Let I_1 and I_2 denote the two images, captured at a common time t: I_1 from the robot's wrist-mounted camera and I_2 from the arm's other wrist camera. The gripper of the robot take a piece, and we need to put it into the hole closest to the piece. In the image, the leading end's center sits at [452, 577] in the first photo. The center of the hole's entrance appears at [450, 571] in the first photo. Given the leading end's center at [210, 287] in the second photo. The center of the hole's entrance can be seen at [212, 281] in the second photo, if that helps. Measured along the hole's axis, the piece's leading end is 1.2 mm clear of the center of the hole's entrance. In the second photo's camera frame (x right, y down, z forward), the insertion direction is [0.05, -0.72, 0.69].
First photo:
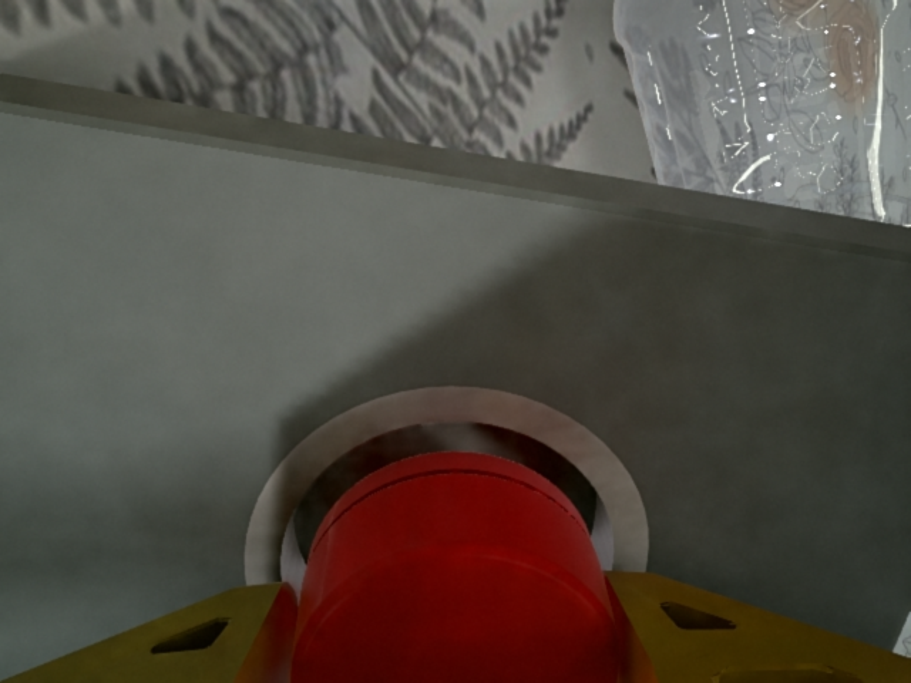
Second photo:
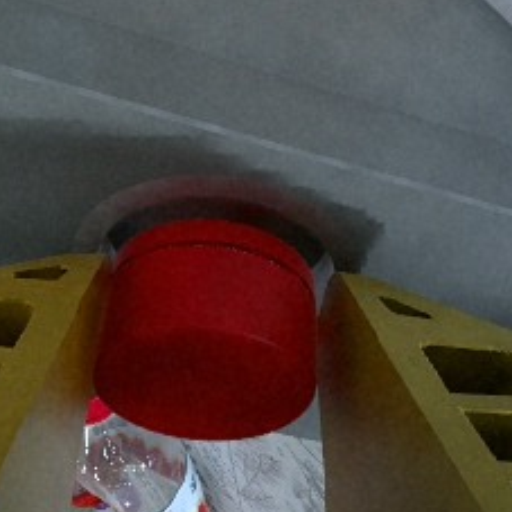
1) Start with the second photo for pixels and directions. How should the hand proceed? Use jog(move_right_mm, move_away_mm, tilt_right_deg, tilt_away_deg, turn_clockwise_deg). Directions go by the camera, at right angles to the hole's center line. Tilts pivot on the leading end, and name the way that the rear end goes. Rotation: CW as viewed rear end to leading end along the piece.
jog(0.2, -0.1, 0, 0, 0)
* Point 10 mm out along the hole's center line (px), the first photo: [453, 635]
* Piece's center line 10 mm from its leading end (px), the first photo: [456, 642]
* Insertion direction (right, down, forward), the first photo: [-0.04, -0.37, 0.93]
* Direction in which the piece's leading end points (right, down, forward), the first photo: [-0.04, -0.36, 0.93]
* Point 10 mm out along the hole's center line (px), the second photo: [207, 339]
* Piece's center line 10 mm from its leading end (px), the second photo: [205, 347]
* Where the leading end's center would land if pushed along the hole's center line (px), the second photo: [211, 281]
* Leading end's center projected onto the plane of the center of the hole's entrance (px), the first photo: [451, 570]
